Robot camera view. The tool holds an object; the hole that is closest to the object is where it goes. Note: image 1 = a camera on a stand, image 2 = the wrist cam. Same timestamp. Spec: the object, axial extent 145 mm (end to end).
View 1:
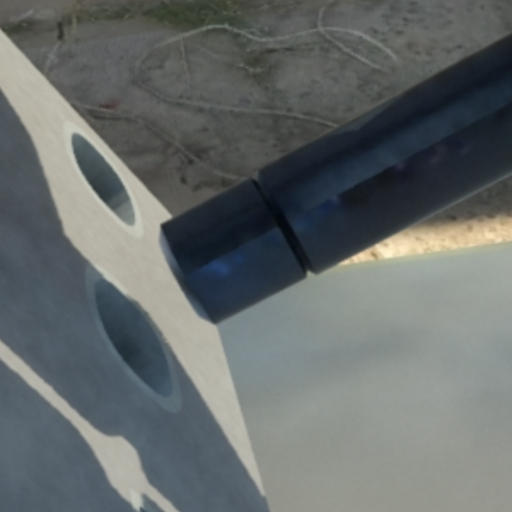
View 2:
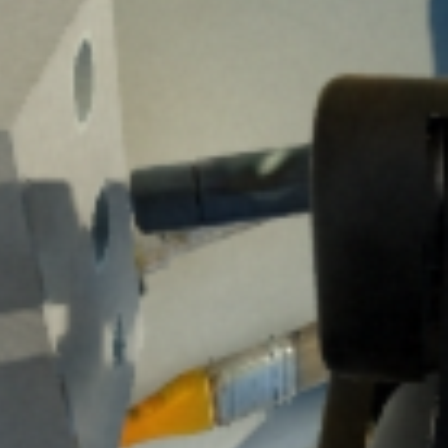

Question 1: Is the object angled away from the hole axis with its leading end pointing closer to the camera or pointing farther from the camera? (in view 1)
Closer

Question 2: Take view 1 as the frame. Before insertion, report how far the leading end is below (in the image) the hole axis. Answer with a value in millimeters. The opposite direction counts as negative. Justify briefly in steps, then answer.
Leading end at (178, 279), hole at (133, 336)
Gap along the axis ≈ 5.9 mm
Pushed straight in, it lands at (131, 309)
Its miss has a component of 24.0 px up in the image
Scale that way ≈ 10.11 px/mm
Offset = 24.0 / 10.11 = 2.4 mm
Final answer: -2.4

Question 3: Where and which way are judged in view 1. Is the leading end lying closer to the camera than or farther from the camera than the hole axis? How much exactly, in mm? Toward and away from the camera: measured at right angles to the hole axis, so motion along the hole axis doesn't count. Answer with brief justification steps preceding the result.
View 1: leading end at (178, 279), hole at (133, 336)
View 2: leading end at (132, 202), hole at (101, 225)
Let g be the gap along the axis, d the offset away from view 1's camera, and s the offset downward in view 1
s ≈ -2.4 mm
In view 1 it looks 7.0 mm out along the axis: 0.95 g + 0.31 d = 7.0
In view 2 it looks -4.2 mm across the axis (down is positive): -1.0 d - 0.02 s = -4.2
Solving: g = 6.0 mm, d = 4.2 mm
Final answer: Farther, 4.2 mm

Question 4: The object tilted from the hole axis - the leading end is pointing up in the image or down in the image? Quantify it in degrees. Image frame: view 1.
Up, 5 deg
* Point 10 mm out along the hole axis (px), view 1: (217, 283)
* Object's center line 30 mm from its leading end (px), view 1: (450, 135)
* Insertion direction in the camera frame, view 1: [-0.77, 0.56, 0.30]
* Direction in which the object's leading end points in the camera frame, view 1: [-0.86, 0.48, 0.14]
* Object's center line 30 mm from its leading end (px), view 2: (304, 179)
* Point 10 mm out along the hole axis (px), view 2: (156, 228)
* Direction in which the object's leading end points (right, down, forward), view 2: [-0.98, 0.13, -0.17]
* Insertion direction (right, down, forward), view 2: [-1.00, -0.04, -0.07]
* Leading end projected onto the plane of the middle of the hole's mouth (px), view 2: (99, 201)

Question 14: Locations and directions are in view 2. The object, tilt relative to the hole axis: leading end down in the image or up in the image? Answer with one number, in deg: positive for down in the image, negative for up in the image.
+10

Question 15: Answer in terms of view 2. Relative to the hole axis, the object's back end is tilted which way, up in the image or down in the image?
Up

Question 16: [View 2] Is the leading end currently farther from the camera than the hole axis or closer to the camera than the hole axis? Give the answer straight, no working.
Closer

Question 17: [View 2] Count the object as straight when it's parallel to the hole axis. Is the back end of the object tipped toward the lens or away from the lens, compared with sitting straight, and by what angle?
Away from the lens, 5°
